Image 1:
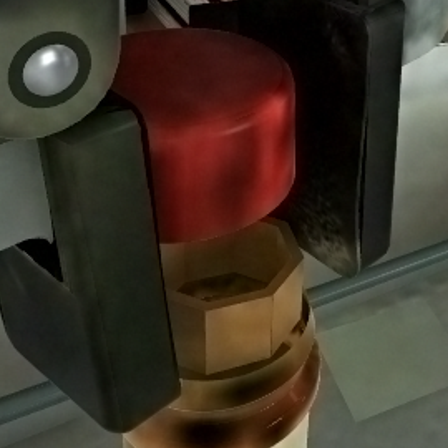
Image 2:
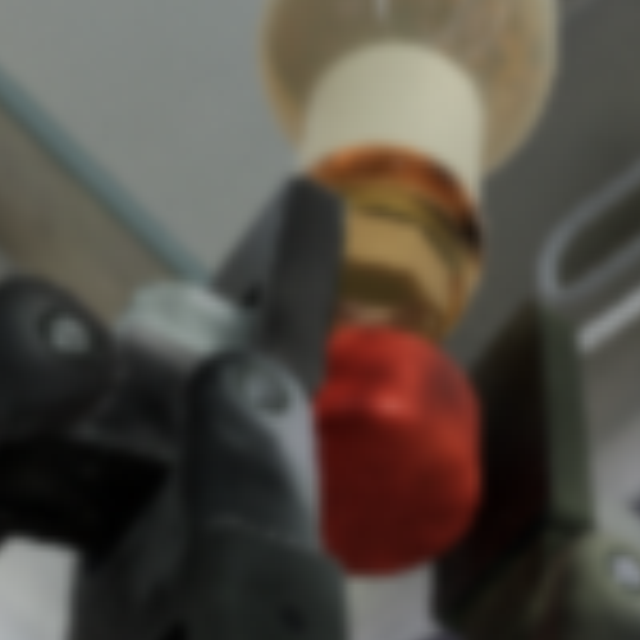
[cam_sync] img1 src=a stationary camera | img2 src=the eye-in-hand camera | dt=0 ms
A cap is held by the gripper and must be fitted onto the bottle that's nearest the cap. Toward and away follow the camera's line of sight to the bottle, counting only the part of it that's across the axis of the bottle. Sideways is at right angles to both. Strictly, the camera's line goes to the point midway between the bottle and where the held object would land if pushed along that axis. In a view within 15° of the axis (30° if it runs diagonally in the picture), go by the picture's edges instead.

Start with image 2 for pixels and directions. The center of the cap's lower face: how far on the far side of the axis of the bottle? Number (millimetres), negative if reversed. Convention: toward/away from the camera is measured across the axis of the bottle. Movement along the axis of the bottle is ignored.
+3.4
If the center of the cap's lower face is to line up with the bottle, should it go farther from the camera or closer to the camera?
Closer
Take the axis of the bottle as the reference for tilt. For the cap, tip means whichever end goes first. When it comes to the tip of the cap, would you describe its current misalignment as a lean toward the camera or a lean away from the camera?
Toward
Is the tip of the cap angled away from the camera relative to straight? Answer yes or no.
no
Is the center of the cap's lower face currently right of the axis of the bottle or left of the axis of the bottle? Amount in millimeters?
1.9 mm right
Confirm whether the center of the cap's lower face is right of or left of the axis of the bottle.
Right
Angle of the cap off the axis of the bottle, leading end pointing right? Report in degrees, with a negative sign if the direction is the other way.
-1.6
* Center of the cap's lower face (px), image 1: (185, 175)
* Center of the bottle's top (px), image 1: (221, 254)
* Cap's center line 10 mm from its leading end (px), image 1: (179, 102)
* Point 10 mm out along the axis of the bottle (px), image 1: (221, 189)
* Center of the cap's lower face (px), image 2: (367, 417)
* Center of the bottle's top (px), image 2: (363, 329)
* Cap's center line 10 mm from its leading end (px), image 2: (362, 474)
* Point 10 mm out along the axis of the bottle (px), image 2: (355, 378)
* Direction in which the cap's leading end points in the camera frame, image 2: [0.10, -0.39, 0.92]
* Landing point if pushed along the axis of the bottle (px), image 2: (376, 355)
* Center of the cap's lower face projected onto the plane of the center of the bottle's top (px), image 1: (187, 257)
